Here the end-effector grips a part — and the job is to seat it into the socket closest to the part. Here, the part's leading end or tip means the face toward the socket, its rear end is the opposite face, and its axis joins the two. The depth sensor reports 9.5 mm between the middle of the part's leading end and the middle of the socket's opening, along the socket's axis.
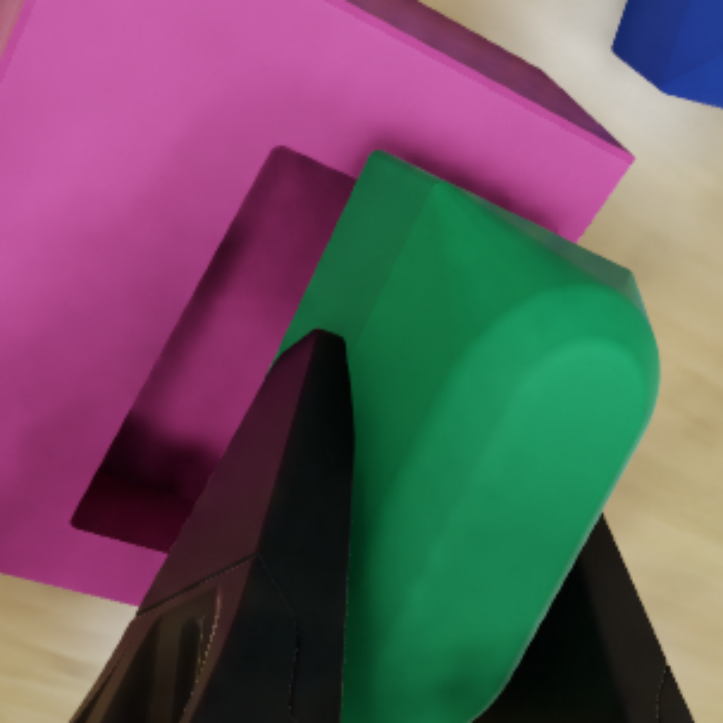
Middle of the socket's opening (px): (270, 388)
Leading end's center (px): (366, 406)
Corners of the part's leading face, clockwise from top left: (372, 145), (559, 235), (360, 624), (169, 579)
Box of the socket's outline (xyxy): [66, 141, 490, 580]
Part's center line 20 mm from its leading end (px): (428, 469)
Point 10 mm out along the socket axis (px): (282, 429)
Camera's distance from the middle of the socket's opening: 16.5 cm
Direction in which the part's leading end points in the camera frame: [-0.36, -0.37, 0.86]
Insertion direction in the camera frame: [-0.21, -0.55, 0.81]
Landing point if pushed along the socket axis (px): (350, 369)

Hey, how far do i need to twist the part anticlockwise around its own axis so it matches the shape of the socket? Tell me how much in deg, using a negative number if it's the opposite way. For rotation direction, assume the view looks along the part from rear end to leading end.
0

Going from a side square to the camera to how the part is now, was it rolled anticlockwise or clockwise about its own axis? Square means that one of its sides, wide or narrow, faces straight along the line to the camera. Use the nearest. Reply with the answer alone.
Anticlockwise

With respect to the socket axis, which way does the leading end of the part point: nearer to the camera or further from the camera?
Further

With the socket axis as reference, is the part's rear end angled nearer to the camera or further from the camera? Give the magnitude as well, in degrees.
8 degrees nearer

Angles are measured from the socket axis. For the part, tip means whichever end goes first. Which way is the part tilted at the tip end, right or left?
Left

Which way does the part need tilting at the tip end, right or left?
Right
